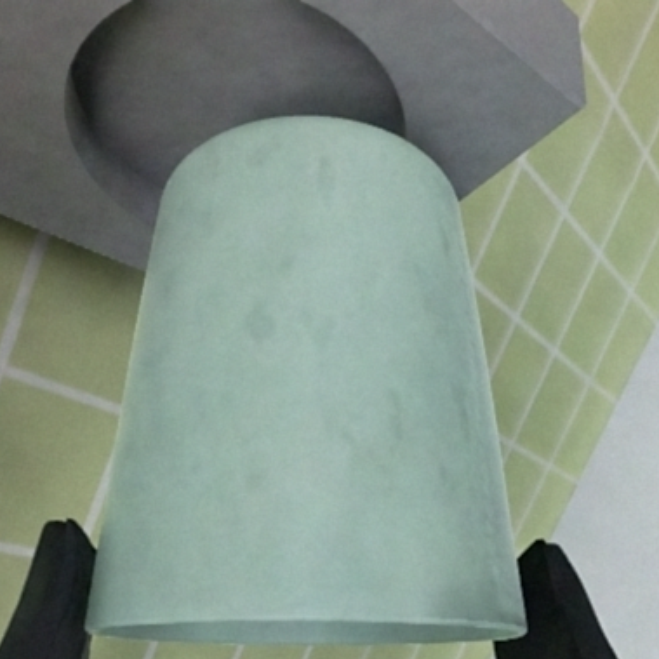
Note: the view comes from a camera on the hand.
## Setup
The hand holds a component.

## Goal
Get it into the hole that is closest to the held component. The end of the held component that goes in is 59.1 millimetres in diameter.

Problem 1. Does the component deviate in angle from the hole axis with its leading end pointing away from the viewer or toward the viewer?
toward
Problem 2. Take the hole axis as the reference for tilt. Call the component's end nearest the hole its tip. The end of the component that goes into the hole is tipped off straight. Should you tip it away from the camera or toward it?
away
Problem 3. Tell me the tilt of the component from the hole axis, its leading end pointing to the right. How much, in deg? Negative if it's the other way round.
-1
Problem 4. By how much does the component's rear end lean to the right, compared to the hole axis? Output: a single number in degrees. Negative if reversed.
1
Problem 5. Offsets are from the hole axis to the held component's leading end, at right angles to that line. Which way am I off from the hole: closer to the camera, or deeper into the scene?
Deeper into the scene.
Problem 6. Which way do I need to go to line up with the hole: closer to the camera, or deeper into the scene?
Closer to the camera.
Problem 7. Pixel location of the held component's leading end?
[310, 212]
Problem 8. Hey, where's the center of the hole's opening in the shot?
[239, 147]
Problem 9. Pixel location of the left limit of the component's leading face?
[169, 204]
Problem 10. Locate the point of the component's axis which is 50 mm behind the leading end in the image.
[309, 459]
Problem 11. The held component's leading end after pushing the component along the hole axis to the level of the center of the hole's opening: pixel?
[310, 183]
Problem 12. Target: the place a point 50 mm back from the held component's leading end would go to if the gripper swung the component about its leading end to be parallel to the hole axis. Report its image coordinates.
[307, 451]
